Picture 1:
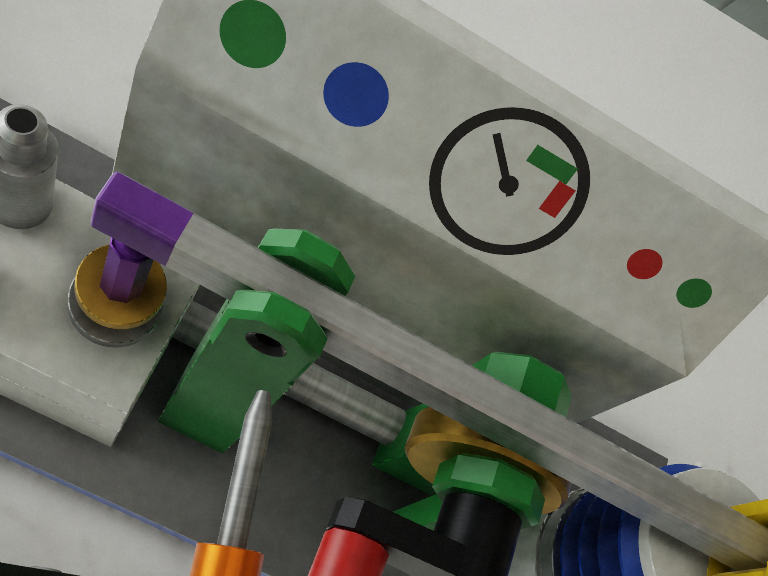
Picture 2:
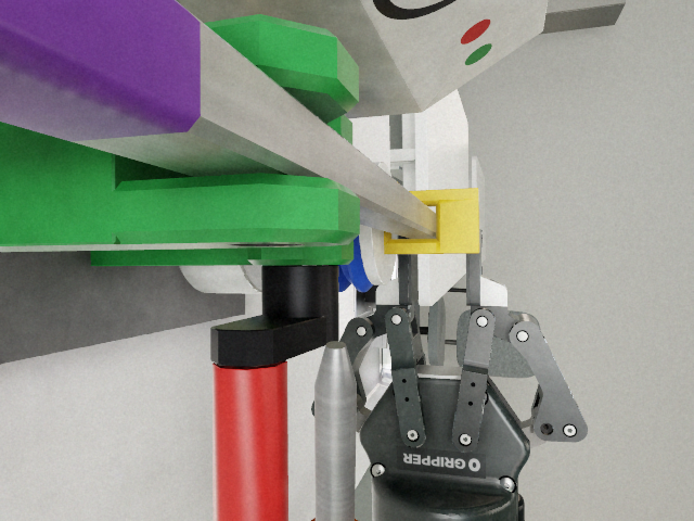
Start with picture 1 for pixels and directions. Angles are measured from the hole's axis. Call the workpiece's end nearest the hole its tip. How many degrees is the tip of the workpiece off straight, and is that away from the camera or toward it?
6.6°, toward the camera

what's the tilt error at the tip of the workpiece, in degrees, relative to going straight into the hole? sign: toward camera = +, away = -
+6.6°

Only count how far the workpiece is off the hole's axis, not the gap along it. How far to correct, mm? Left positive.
4.3 mm

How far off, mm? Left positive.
-4.3 mm

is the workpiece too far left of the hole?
no

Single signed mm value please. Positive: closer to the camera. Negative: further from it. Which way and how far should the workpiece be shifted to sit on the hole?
-8.5

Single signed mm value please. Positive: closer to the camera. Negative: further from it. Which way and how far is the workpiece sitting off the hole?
8.5

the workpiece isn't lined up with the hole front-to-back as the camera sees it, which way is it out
forward, toward the camera

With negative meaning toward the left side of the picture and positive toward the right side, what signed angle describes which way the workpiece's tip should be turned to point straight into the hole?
+13.5°

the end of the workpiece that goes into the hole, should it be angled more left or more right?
right

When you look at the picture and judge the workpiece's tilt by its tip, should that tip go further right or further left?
The tip should go further right.
